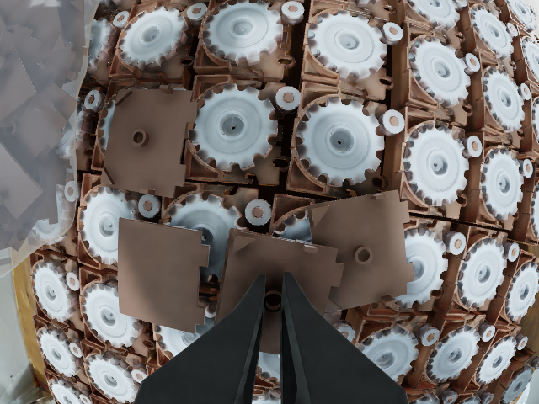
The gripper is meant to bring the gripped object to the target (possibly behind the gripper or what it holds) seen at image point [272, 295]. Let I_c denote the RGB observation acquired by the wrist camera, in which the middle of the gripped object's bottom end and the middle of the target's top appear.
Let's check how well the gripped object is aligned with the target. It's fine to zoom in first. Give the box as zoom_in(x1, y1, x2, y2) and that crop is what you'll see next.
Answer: zoom_in(150, 154, 400, 404)
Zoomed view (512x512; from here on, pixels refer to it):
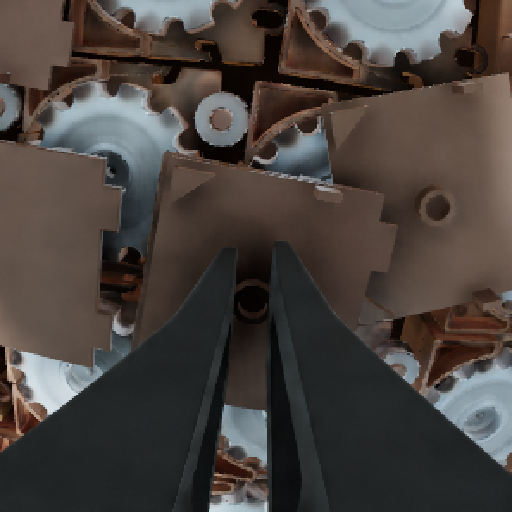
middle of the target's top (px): (251, 289)
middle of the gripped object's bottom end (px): (263, 298)
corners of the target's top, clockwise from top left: (162, 149), (389, 193), (331, 403), (127, 365)
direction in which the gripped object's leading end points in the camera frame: [0.02, 0.04, 1.00]
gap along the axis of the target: 5.5 mm
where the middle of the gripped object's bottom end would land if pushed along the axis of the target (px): (263, 289)
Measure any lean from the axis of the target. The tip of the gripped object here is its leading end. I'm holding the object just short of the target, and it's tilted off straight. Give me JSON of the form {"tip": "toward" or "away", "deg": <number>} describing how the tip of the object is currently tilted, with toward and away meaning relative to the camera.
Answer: {"tip": "away", "deg": 4}
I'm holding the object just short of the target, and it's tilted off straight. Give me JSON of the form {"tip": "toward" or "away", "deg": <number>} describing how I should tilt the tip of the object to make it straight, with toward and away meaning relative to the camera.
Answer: {"tip": "toward", "deg": 4}
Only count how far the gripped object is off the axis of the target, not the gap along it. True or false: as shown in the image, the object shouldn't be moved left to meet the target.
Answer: False
